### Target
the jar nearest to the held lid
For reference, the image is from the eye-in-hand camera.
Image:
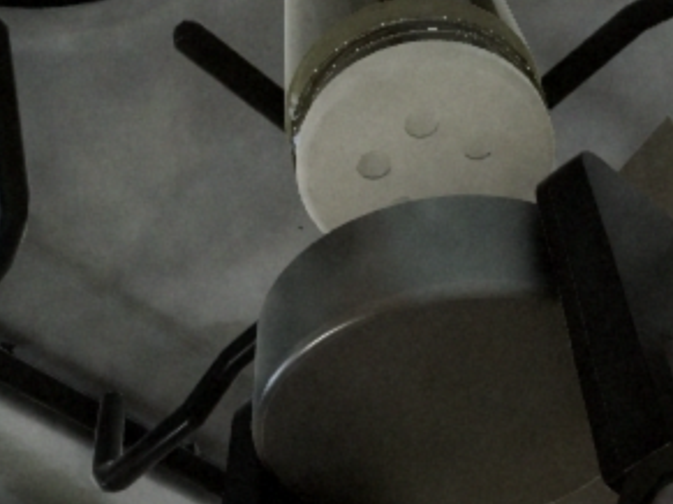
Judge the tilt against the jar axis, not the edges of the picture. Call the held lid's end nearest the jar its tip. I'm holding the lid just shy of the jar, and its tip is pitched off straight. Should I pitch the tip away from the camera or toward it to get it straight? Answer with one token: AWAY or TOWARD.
AWAY
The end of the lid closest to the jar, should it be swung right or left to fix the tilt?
It should be swung left.
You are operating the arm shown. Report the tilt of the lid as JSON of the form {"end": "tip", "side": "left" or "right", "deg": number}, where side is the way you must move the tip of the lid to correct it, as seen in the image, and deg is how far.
{"end": "tip", "side": "left", "deg": 3}
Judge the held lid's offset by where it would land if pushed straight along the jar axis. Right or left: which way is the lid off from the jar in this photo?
It's off to the left.
